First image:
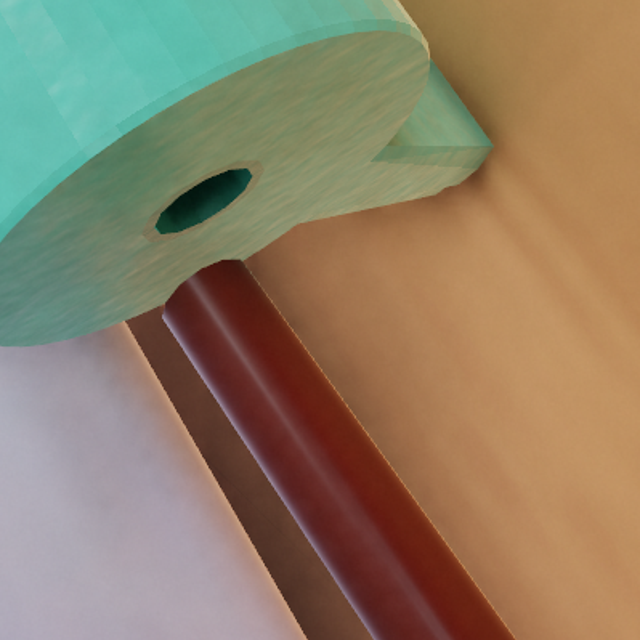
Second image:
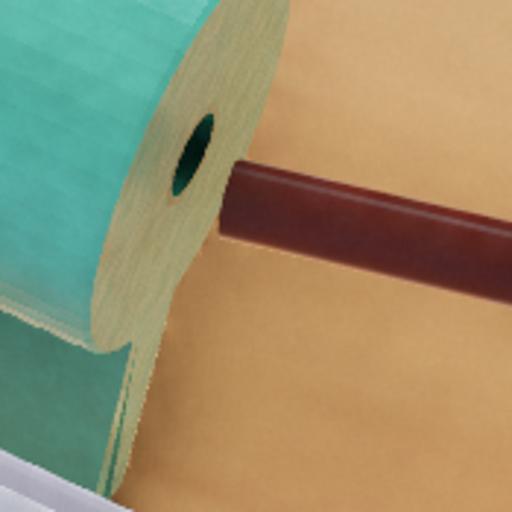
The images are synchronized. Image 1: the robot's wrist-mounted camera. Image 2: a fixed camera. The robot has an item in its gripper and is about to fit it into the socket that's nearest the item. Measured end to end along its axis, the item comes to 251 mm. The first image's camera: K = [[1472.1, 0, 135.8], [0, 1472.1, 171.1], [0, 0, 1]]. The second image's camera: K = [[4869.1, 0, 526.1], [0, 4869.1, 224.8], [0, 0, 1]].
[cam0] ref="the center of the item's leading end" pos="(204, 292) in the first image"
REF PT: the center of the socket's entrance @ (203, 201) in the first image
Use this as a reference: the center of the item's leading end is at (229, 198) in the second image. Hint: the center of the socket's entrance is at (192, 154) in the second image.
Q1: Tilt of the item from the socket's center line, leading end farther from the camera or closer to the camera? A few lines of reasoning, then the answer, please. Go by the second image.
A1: If it were straight, the item would be seen about 77° from end-on
It's seen about 79° from end-on
Its rear end leans 79 - 77 = 2° farther from the camera, so its leading end points closer to the camera
Answer: closer
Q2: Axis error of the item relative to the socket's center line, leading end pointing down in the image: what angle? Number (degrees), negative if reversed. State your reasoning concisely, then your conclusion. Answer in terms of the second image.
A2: Leading end at (229, 198)
20 mm back along its center line: (472, 255)
If it were straight, that would be at (455, 300)
The difference has a component of 48.4 px up in the image
At about 12.69 px/mm, that's 48.4 / 12.69 = 3.8 mm
Its rear end leans asin(3.8 / 20) = 11° that way, so its leading end points down in the image
Answer: +11
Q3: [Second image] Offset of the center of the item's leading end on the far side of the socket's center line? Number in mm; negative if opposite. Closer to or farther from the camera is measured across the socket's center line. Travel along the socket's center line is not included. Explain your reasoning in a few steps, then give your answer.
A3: The second image: leading end at (229, 198), socket at (192, 154)
The first image: leading end at (204, 292), socket at (203, 201)
Let g be the gap along the axis, d the offset away from the second image's camera, and s the offset downward in the second image
s ≈ 2.0 mm
In the second image it looks 4.1 mm out along the axis: 0.97 g + 0.23 d = 4.1
In the first image it looks -3.0 mm across the axis (right is positive): 0.99 d - 0.15 s = -3.0
Solving: g = 4.9 mm, d = -2.7 mm
Answer: -2.7
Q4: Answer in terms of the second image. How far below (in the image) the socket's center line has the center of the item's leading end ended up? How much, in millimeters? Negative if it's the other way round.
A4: +2.0
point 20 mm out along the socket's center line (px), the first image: (367, 467)
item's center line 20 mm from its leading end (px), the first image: (380, 546)
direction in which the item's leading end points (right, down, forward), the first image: [-0.49, -0.70, 0.52]
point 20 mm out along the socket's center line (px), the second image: (416, 255)
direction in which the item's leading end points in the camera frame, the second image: [-0.97, -0.22, 0.12]
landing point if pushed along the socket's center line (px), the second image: (175, 173)
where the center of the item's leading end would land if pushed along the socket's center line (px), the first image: (168, 231)
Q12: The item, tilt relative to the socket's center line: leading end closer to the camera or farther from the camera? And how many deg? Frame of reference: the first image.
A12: farther, 11°
